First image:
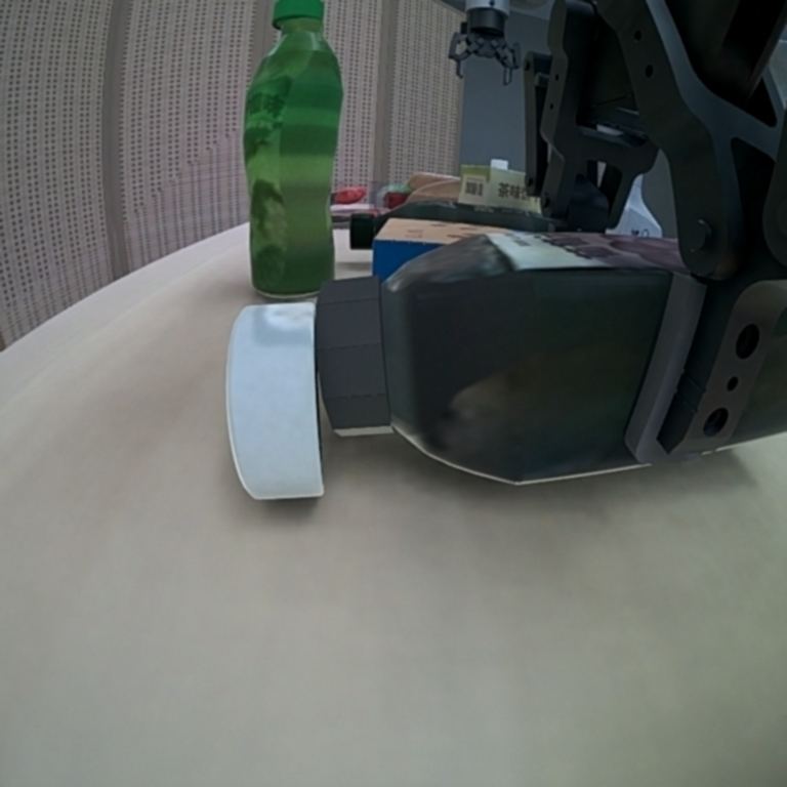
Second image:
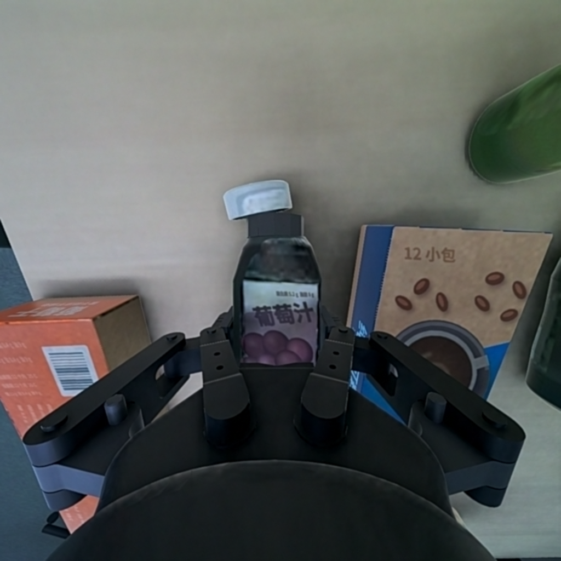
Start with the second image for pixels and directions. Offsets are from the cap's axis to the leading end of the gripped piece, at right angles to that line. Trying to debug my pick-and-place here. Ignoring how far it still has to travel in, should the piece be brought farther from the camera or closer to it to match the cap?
Farther

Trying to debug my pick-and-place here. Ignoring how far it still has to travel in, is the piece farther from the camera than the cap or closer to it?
Closer

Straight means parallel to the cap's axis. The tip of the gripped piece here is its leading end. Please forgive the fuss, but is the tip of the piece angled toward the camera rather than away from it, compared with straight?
No

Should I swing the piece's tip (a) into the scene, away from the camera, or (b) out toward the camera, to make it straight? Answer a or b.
b

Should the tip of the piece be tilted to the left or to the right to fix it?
The tip should be tilted to the left.

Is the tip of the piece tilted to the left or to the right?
The tip is tilted to the right.

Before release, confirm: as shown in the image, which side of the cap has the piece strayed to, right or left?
Right

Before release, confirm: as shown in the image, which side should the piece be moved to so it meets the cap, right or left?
Left

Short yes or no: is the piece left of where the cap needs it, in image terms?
No
